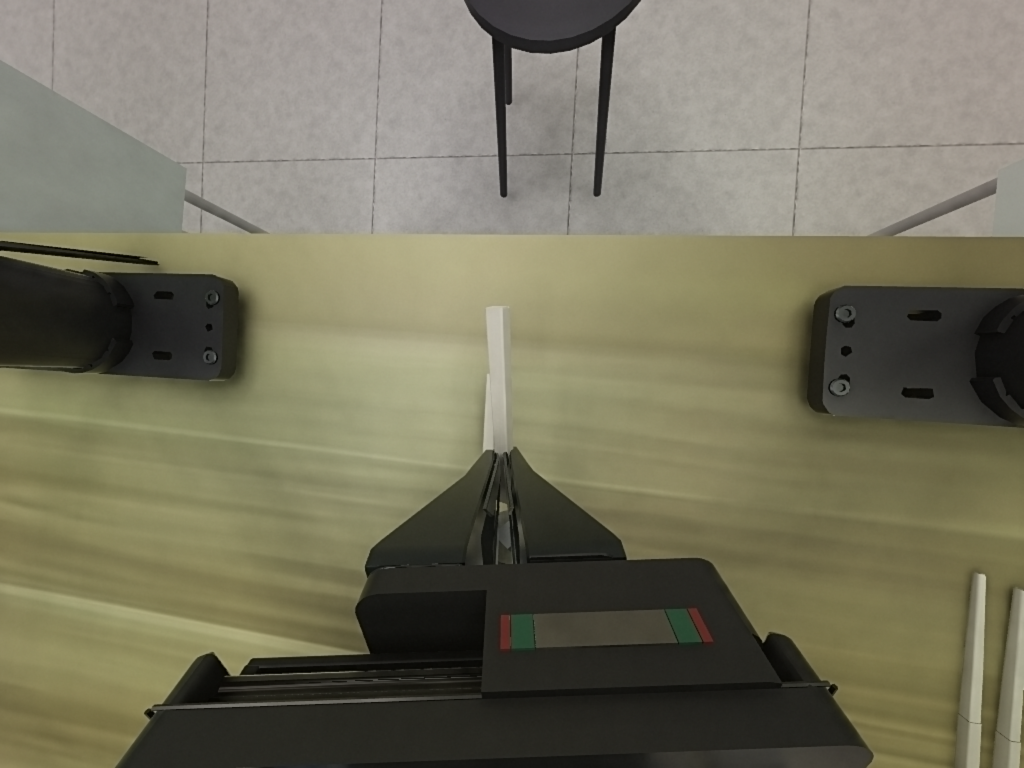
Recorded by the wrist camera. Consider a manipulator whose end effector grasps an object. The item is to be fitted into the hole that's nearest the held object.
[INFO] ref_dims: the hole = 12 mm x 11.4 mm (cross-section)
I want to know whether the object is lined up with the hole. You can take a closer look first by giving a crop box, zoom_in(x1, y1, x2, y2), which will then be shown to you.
zoom_in(450, 470, 560, 580)
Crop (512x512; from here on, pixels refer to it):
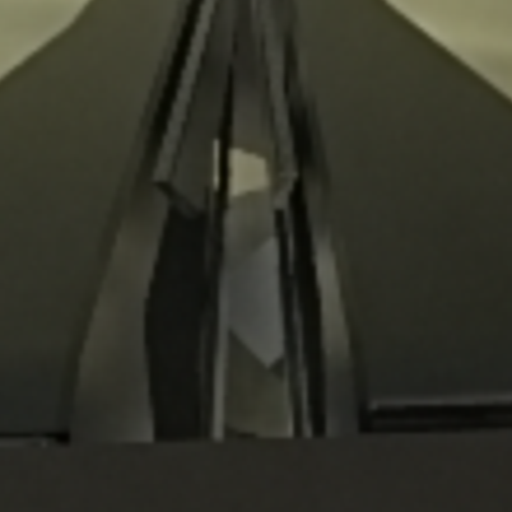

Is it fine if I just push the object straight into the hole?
Not yet. Tilt the object's tail end 14° toward the camera, pivoting on its leading end. Roll it 19° clockwise, as seen from its tail end. Move the object 10.8 mm toward the camera. Then guide it straight in.

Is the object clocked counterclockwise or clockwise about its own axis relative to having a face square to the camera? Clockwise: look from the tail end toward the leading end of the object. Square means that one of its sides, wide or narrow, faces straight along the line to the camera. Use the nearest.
Clockwise
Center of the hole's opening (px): [287, 302]
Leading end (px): [261, 137]
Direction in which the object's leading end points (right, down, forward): [0.03, 0.94, 0.33]

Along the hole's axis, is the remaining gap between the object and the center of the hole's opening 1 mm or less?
No
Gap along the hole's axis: 10.5 mm
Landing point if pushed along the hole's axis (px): [264, 202]
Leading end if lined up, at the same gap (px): [285, 237]
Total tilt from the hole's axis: 14°
